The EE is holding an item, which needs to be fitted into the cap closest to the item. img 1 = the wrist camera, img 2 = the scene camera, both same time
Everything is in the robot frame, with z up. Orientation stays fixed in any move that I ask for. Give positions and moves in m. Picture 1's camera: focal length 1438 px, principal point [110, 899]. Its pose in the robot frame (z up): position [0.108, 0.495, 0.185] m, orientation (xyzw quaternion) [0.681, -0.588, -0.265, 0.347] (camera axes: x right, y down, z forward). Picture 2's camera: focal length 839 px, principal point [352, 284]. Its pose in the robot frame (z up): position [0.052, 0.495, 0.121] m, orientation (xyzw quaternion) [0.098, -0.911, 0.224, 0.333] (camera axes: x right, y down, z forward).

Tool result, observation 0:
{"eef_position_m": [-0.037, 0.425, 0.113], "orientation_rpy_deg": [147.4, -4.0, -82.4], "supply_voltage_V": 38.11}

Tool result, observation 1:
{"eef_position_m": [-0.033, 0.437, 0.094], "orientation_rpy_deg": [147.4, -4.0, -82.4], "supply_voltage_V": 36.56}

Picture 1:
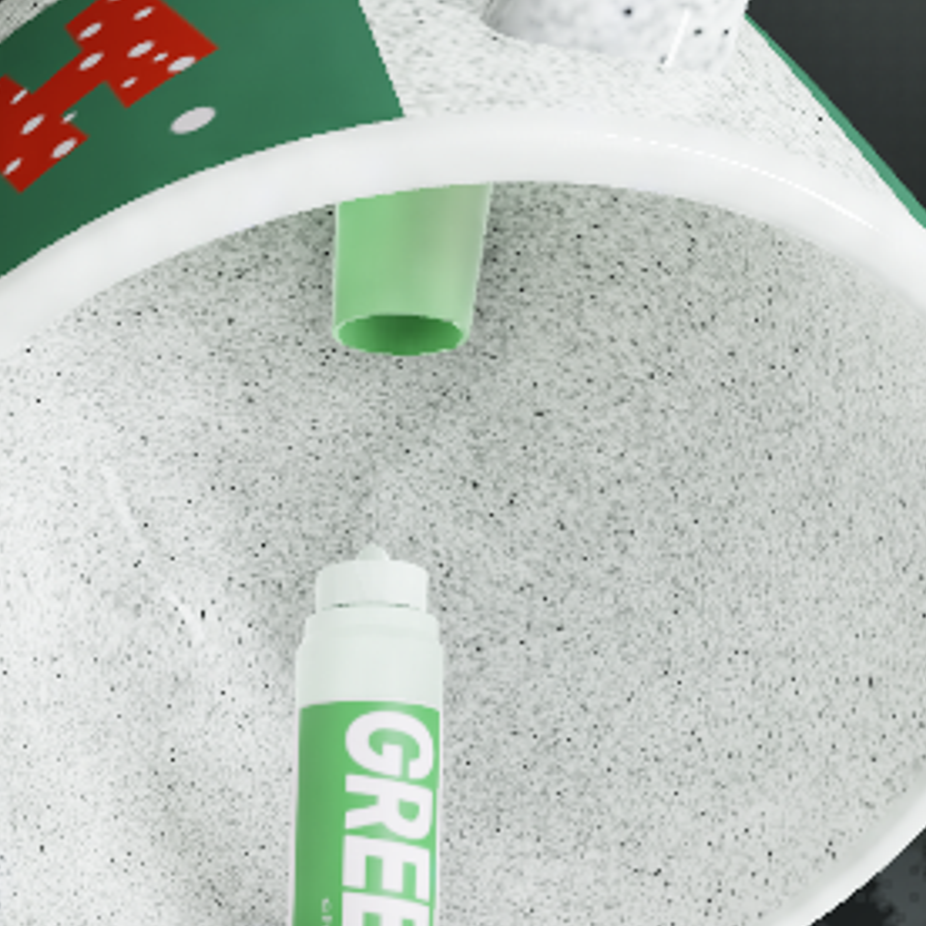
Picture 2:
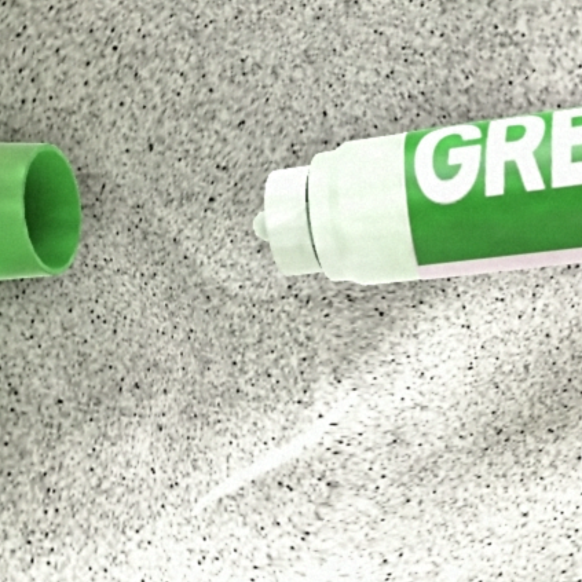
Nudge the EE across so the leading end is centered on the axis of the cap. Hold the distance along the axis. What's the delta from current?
[0.006, 0.002, 0.006]

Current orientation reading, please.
[147.4, -4.0, -82.4]

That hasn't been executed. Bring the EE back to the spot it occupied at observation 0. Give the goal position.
[-0.037, 0.425, 0.113]
